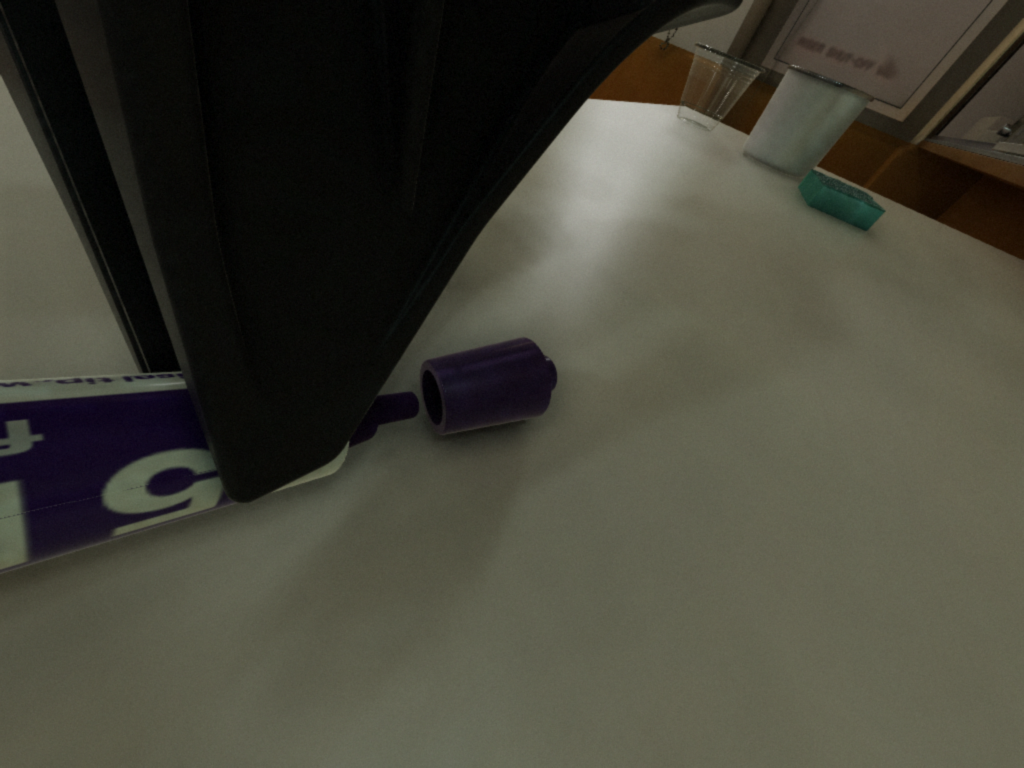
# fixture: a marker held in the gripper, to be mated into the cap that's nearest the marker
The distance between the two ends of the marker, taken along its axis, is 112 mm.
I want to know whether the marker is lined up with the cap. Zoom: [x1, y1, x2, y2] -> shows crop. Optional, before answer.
[350, 330, 470, 450]
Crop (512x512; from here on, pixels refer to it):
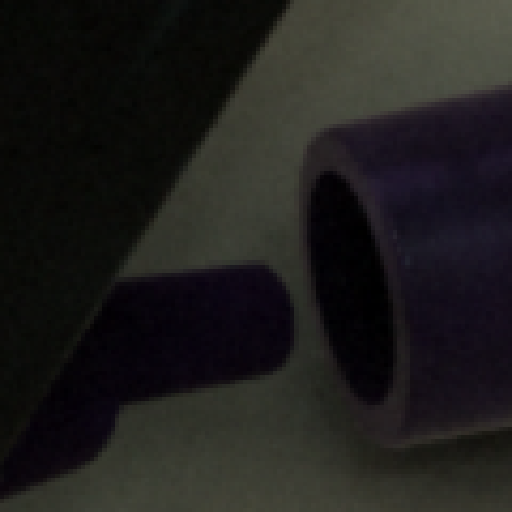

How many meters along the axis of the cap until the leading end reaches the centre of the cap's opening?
0.0035 m

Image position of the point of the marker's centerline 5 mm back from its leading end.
(199, 328)

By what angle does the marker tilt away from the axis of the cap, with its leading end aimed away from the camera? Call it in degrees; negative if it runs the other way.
25.8

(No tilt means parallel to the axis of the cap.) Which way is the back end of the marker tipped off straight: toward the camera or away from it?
The back end is tipped toward the camera.

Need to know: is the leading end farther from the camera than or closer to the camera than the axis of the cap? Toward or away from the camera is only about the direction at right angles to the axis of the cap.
Closer

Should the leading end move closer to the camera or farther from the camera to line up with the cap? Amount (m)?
Farther, 0.0025 m

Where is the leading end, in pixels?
(291, 312)

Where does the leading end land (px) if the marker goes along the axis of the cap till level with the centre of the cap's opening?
(367, 296)

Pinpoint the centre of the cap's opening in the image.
(349, 288)

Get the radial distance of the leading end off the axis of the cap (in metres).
0.0026 m
